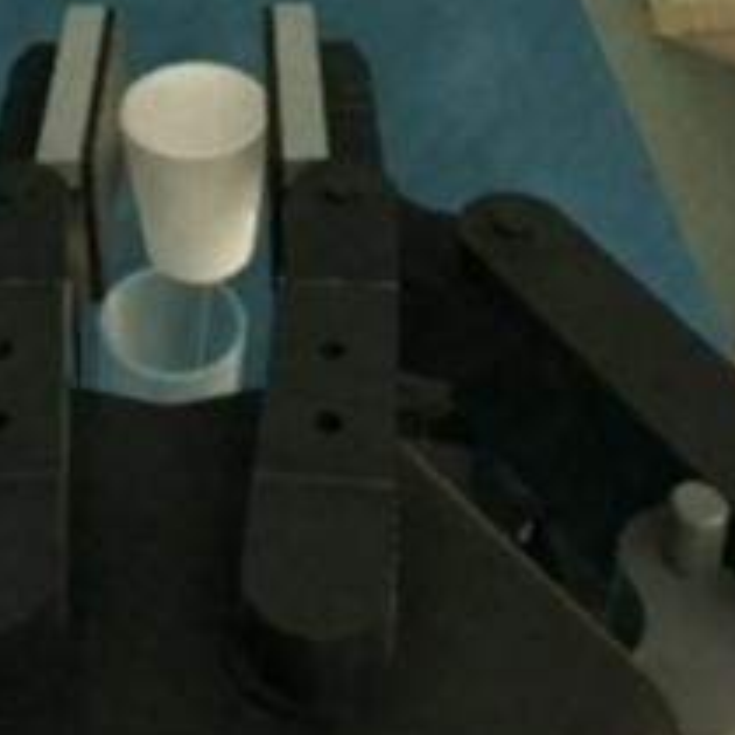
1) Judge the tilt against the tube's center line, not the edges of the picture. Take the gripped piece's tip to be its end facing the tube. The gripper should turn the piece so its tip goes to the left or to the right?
So the tip goes to the left.
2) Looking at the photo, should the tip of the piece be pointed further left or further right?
It should be pointed further left.
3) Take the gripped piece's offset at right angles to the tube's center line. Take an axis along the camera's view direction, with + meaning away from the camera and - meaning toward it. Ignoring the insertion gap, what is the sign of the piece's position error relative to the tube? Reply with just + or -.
+
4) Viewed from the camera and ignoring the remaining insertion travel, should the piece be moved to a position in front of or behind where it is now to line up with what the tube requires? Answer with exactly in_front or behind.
in_front
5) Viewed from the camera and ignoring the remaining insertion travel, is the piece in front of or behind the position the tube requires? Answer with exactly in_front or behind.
behind
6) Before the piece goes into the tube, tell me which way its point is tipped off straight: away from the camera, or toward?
Toward
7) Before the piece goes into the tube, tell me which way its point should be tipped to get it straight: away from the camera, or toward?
Away
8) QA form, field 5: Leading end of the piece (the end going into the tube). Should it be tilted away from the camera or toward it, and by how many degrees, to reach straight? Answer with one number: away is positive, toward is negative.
2°
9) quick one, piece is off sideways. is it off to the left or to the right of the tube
to the right
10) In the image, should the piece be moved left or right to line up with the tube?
Left
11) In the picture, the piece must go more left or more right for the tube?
More left
